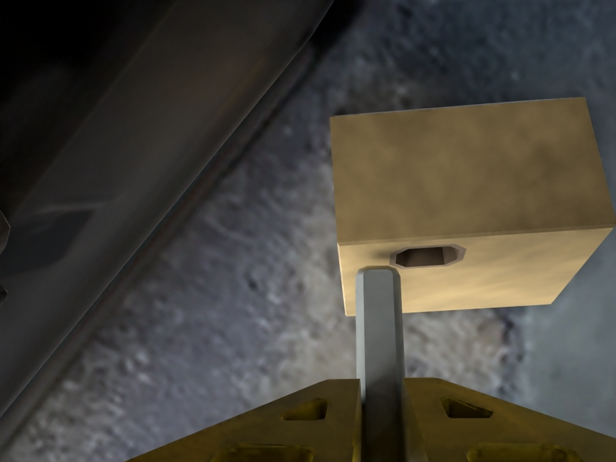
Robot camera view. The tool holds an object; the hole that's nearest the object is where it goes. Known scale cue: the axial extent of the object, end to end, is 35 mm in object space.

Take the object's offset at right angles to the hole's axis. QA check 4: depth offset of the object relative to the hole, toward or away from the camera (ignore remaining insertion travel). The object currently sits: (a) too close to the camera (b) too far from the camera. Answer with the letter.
a
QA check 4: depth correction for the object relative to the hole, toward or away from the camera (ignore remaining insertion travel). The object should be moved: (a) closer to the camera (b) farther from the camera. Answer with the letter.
b
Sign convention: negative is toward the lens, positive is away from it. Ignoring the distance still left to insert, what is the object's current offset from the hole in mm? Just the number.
-3.1
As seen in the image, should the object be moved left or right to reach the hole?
Right
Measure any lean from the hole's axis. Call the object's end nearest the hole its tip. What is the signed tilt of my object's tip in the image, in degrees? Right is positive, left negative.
3°
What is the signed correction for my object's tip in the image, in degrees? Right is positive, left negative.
-3°
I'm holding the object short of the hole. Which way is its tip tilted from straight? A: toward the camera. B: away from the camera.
B
